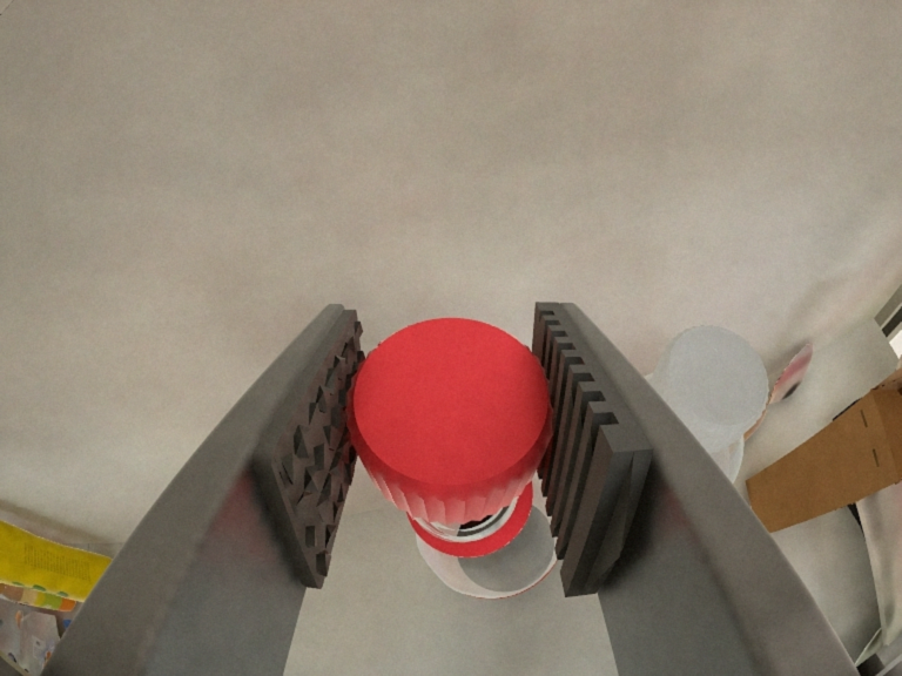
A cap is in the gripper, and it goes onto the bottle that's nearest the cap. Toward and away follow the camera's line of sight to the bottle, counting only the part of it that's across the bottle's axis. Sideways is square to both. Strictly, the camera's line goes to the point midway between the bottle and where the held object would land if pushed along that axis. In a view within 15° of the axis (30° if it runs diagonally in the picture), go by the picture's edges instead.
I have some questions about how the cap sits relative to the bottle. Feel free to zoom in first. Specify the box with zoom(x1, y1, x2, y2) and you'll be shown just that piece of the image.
zoom(350, 280, 630, 560)
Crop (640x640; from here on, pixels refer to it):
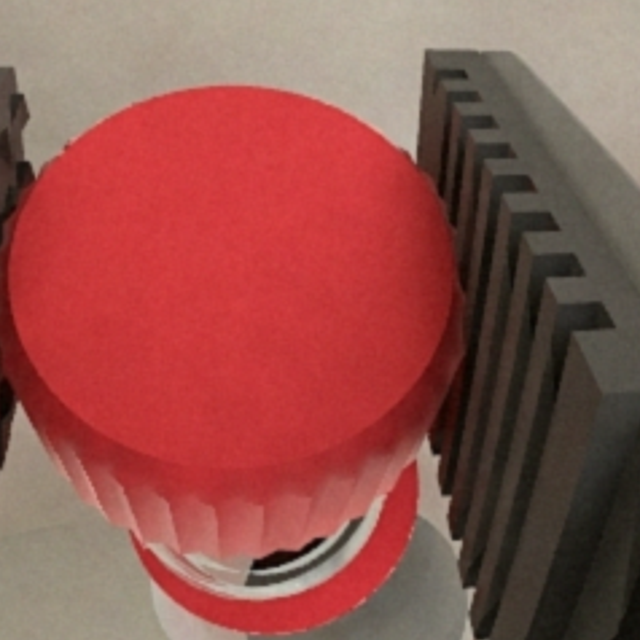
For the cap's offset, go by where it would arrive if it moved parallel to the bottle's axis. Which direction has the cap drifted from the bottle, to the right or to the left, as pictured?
It has drifted to the right.
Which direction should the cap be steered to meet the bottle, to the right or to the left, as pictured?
It should be steered to the left.
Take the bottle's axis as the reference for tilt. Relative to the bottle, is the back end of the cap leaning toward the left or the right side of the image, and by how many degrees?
Toward the right side, 11 degrees
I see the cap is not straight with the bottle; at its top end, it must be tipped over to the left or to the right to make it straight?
It must be tipped to the left.
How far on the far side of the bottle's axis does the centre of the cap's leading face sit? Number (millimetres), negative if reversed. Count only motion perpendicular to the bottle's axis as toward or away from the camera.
1
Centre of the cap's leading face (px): (232, 366)
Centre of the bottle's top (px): (246, 455)
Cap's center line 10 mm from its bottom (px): (231, 303)
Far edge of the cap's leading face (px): (141, 219)
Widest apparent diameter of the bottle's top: 269 px
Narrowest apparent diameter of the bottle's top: 251 px
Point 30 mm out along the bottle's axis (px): (168, 343)
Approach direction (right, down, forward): [0.18, 0.55, 0.82]
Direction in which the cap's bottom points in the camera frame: [0.01, 0.63, 0.78]
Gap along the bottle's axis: 20 mm
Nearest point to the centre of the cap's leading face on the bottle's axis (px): (202, 392)
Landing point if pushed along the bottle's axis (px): (270, 434)
